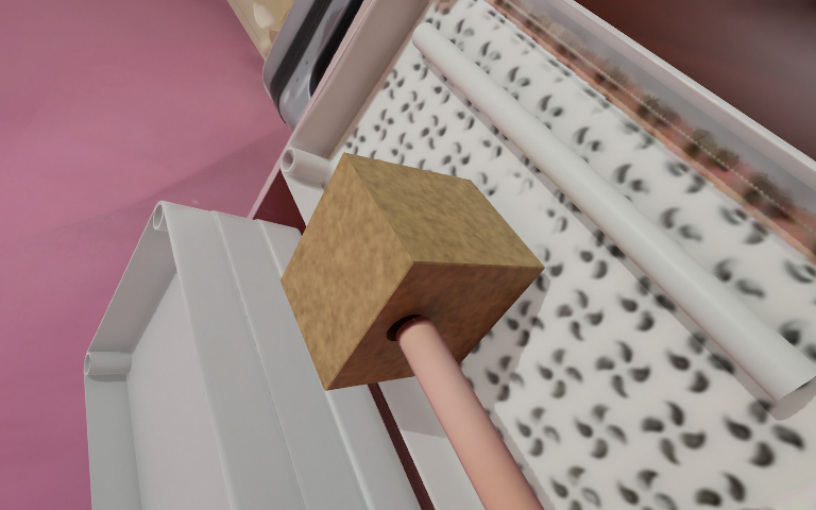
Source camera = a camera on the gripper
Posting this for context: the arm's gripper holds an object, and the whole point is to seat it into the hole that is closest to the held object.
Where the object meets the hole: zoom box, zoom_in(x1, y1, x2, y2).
zoom_in(330, 280, 500, 450)
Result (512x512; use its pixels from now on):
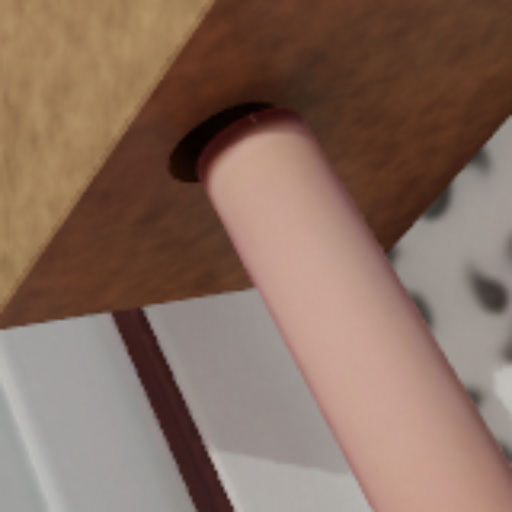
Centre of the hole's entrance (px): [225, 142]
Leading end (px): [251, 148]
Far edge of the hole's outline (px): [239, 167]
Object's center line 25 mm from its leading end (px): [342, 311]
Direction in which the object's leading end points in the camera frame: [-0.42, -0.67, 0.62]
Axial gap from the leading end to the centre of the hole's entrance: 0.3 cm
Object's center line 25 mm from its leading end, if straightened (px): [347, 314]
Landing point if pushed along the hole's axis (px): [242, 132]

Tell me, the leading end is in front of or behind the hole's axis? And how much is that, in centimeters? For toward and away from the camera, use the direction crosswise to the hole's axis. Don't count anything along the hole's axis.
0.0 cm

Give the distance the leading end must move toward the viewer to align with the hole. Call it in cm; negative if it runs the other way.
0.0

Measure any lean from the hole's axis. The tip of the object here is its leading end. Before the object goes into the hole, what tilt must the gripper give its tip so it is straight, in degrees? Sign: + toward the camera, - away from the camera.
+4°

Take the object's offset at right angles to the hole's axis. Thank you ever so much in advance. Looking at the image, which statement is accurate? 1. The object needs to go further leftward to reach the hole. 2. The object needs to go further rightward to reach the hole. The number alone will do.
1

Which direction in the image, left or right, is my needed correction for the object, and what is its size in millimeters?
Left, 3 mm

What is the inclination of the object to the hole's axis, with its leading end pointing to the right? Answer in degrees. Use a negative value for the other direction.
1
